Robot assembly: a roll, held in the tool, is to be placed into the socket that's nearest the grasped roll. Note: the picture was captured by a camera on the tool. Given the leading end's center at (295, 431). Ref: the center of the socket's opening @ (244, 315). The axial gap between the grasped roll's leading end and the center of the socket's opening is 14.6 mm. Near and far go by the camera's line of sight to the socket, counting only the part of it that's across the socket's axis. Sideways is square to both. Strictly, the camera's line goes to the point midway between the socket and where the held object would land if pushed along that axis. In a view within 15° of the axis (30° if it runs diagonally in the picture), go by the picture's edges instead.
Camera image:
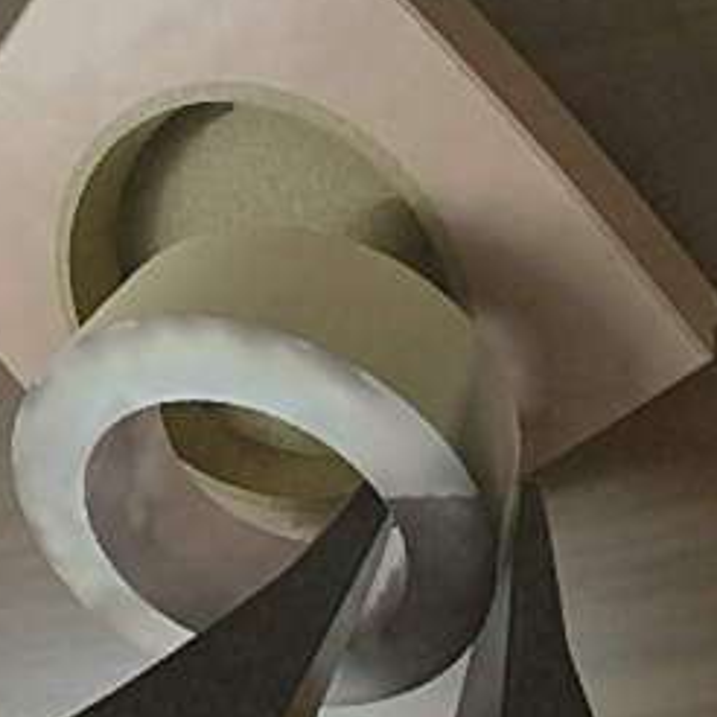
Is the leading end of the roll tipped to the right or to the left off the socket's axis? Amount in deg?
8 degrees left
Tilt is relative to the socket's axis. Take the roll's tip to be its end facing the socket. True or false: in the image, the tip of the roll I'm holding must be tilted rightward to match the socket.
True
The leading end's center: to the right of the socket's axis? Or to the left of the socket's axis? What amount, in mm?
19.0 mm right
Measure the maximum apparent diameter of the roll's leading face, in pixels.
442
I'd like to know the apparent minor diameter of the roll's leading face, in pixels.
344
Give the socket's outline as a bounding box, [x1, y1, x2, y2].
[69, 101, 455, 498]
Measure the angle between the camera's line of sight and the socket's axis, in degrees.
37
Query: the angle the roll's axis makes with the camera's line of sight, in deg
40
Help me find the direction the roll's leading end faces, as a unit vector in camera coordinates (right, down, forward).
[0.31, -0.47, 0.83]
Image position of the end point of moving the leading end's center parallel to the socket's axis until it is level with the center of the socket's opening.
(330, 388)
